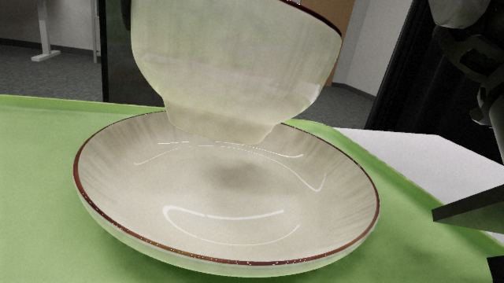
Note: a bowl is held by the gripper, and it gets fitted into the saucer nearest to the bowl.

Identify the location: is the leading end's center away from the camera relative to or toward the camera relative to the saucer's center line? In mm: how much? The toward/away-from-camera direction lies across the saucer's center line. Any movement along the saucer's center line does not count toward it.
3.3 mm toward
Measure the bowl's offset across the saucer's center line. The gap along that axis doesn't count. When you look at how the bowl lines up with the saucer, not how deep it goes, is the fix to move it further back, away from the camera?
Yes
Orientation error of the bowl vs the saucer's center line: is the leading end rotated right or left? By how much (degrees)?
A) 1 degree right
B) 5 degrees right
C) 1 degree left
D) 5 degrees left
D
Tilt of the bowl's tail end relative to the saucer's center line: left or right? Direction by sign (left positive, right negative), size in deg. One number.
-5
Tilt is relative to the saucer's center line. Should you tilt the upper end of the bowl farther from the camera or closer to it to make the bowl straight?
closer
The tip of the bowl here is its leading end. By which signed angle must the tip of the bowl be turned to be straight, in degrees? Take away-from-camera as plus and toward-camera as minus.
+10°
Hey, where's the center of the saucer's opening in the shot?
(236,153)
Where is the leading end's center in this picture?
(216,129)
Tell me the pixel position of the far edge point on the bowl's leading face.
(219,121)
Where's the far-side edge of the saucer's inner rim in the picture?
(238,113)
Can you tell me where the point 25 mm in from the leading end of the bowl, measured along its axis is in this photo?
(225,89)
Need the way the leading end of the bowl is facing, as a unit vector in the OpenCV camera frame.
[-0.24, 0.95, 0.22]
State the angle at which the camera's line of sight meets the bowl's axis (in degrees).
78
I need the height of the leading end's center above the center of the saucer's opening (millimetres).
16.0
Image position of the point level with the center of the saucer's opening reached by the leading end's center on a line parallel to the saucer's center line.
(213,152)
